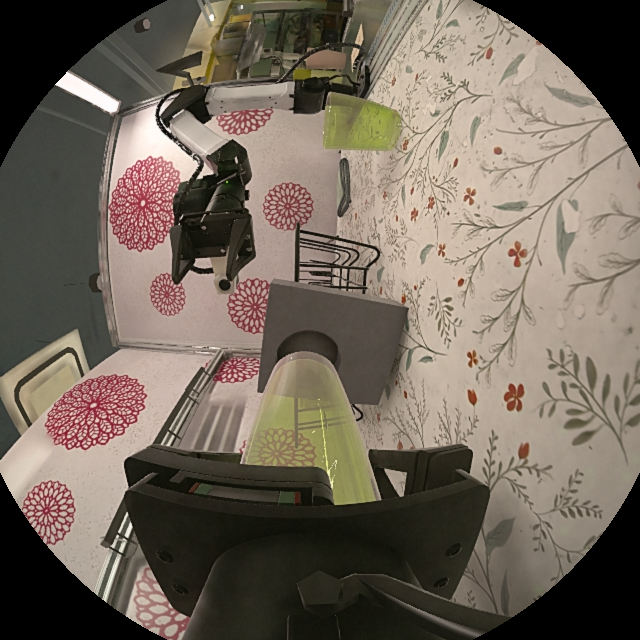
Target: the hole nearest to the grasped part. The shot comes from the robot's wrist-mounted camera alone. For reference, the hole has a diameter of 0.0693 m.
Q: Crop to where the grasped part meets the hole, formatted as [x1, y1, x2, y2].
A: [200, 310, 440, 550]
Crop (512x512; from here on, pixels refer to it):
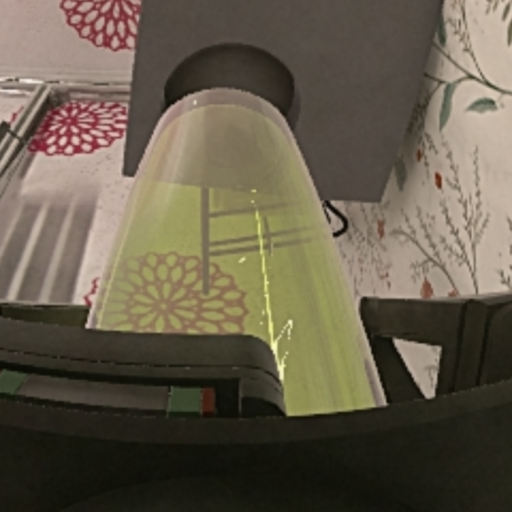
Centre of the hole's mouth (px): [231, 109]
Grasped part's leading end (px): [222, 144]
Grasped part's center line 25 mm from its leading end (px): [223, 182]
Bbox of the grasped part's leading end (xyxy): [154, 86, 290, 194]
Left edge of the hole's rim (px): [161, 113]
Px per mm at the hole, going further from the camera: 1.8
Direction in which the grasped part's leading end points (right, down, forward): [-0.06, -0.40, 0.91]
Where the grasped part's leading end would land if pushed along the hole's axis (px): [220, 109]
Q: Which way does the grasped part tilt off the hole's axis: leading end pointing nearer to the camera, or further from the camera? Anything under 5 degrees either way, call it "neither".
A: Nearer
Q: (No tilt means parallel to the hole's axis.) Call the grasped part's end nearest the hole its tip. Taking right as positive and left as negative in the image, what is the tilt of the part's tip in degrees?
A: 1.8°
